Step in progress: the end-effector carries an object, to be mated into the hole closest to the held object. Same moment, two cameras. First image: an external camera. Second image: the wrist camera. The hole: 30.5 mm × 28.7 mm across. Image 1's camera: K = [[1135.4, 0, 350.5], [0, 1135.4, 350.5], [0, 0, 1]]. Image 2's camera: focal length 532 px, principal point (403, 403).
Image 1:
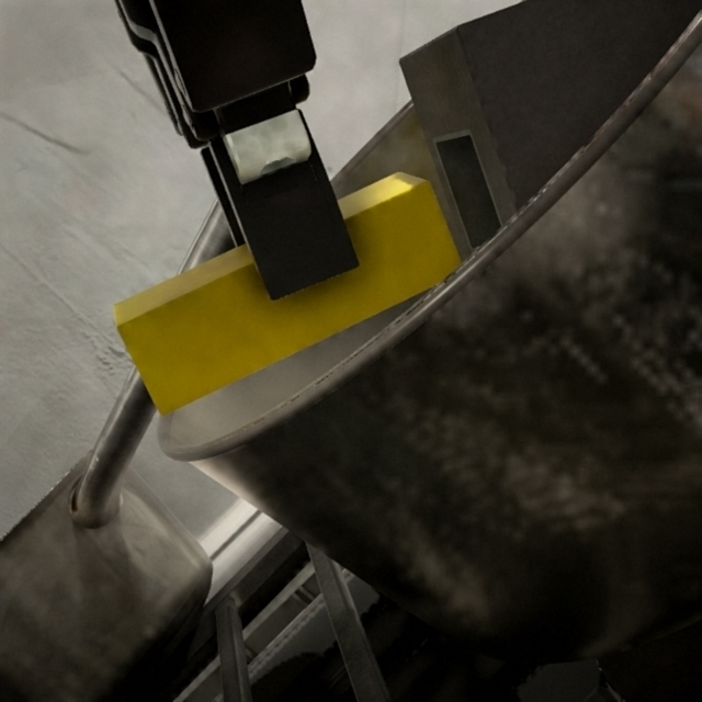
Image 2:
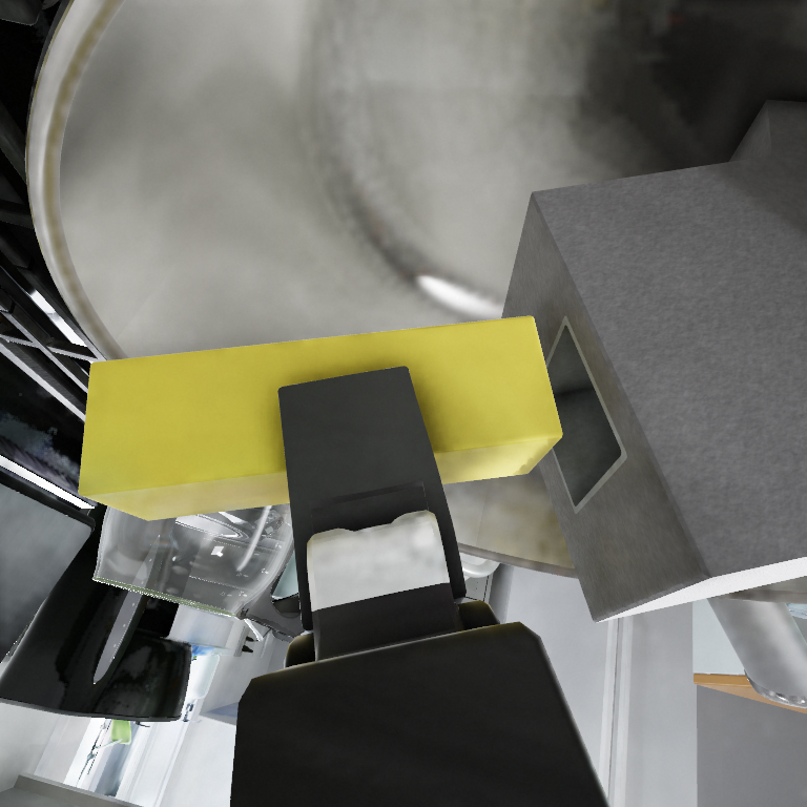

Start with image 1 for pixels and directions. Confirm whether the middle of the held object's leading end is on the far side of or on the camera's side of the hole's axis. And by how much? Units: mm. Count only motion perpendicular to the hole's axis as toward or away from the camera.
Far side, 8 mm
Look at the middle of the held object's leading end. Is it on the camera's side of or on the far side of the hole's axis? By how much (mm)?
Far side, 8 mm
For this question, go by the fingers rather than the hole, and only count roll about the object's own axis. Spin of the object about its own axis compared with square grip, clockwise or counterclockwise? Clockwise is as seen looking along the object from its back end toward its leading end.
Clockwise
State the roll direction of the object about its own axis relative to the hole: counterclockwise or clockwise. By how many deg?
Clockwise, 7°
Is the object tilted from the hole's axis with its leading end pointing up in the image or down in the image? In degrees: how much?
Up, 4°
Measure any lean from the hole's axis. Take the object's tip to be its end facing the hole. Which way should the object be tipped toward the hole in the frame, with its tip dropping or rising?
dropping
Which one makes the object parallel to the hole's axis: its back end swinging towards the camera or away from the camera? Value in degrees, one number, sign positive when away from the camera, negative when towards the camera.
-1
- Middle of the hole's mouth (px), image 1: (471, 195)
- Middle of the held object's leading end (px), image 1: (431, 219)
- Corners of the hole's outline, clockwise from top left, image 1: (435, 142), (470, 134), (510, 252), (471, 248)
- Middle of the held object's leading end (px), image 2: (531, 399)
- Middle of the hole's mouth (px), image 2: (570, 420)
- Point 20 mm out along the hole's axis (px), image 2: (479, 438)
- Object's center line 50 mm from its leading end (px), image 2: (279, 428)
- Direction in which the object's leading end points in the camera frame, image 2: [0.99, -0.11, 0.06]
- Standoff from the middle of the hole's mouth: 9 mm
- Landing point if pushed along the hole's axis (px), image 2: (576, 391)
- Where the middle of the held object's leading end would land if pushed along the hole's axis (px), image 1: (465, 206)
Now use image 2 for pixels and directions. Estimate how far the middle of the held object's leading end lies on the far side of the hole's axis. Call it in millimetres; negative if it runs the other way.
-6
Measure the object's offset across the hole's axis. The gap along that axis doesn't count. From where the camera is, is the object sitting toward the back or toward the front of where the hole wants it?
front
